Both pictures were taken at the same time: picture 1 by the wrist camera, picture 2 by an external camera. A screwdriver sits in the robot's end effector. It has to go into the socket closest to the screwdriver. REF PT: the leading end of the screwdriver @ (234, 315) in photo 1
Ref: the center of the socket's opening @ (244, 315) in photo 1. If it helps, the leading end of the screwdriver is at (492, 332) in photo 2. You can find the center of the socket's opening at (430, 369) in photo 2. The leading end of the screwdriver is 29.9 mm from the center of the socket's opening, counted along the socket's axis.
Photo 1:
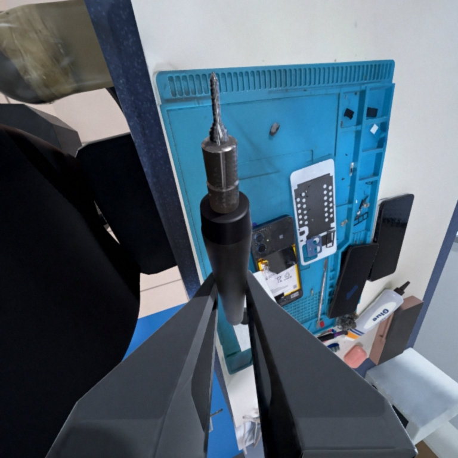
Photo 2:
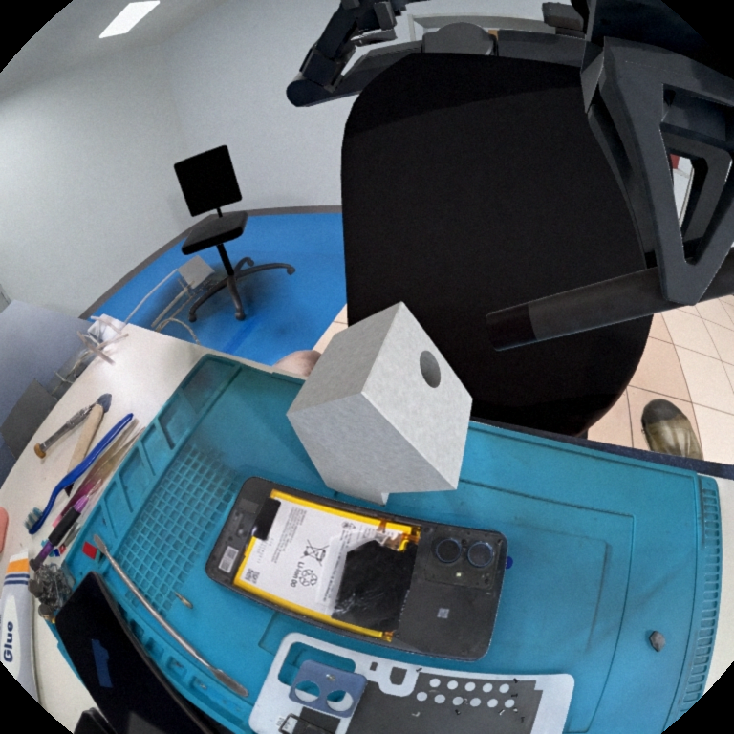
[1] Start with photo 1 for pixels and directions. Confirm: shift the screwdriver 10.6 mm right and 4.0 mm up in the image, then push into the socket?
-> No. Tilt the screwdriver's tail end 4 deg down in the image, pivoting on its leading end. Then make that move, and push it straight in.
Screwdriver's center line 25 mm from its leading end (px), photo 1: (233, 309)
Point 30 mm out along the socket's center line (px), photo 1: (245, 311)
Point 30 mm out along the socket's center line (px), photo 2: (491, 349)
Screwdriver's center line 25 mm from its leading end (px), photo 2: (546, 318)
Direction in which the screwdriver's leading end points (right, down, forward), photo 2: [-0.76, 0.19, 0.62]
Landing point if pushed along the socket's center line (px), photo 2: (434, 352)
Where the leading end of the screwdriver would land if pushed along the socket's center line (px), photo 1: (234, 319)
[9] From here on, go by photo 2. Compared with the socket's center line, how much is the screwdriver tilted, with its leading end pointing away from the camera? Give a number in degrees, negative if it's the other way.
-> -1
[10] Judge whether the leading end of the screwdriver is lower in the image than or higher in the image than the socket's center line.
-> Higher
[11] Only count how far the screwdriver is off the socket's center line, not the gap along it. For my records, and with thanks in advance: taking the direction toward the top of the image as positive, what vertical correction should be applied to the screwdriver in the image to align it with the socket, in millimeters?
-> -6.8 mm
